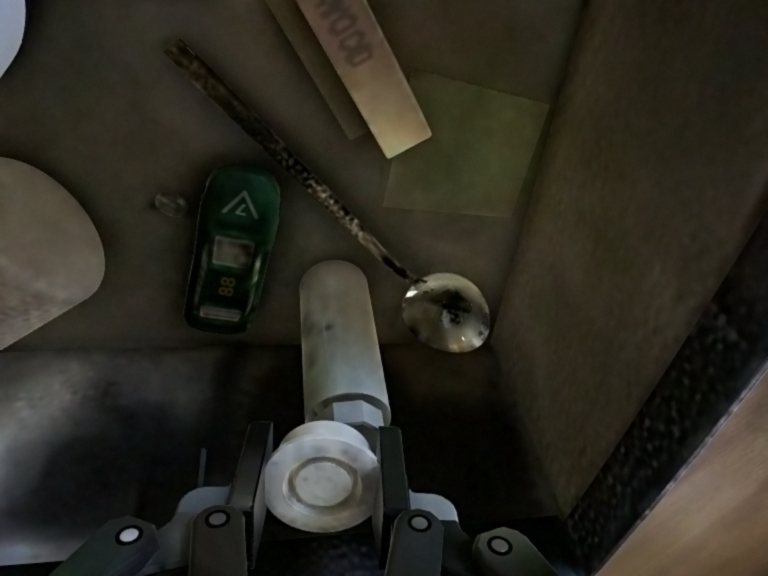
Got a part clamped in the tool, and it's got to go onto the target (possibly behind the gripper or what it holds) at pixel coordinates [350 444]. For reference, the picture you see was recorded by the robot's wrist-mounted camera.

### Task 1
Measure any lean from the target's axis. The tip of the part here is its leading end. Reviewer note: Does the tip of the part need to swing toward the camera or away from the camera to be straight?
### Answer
The tip needs to swing 14° toward the camera.

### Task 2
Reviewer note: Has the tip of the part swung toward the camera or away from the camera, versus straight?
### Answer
The tip has swung 14° away from the camera.

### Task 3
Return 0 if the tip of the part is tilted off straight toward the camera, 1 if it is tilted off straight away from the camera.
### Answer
1

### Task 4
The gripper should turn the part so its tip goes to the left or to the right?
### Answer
So the tip goes to the left.

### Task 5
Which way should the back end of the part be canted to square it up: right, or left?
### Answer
It should be canted right.

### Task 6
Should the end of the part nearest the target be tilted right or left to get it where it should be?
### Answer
left

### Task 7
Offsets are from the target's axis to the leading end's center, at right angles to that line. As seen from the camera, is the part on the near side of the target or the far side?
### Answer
near

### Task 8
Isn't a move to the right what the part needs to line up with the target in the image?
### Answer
Yes

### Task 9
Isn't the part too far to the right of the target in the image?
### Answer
No

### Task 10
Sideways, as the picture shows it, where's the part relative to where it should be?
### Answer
Too far left
